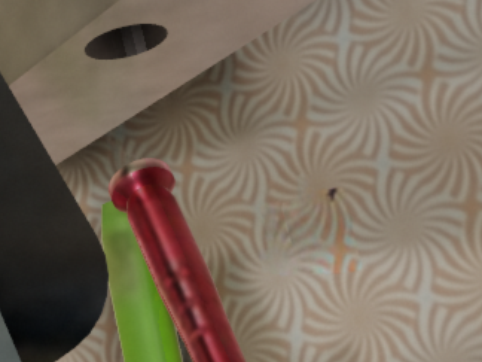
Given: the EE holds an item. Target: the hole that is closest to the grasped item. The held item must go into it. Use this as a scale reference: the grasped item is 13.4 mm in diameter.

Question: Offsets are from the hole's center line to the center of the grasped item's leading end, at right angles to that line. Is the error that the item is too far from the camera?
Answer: No

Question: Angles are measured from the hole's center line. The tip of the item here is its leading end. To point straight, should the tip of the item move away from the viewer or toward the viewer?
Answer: toward

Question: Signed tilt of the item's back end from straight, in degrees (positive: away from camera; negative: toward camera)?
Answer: -25°

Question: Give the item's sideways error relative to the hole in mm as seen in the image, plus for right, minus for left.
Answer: -4 mm

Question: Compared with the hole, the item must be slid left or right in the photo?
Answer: Right

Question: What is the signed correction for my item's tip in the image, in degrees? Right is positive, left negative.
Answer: 8°
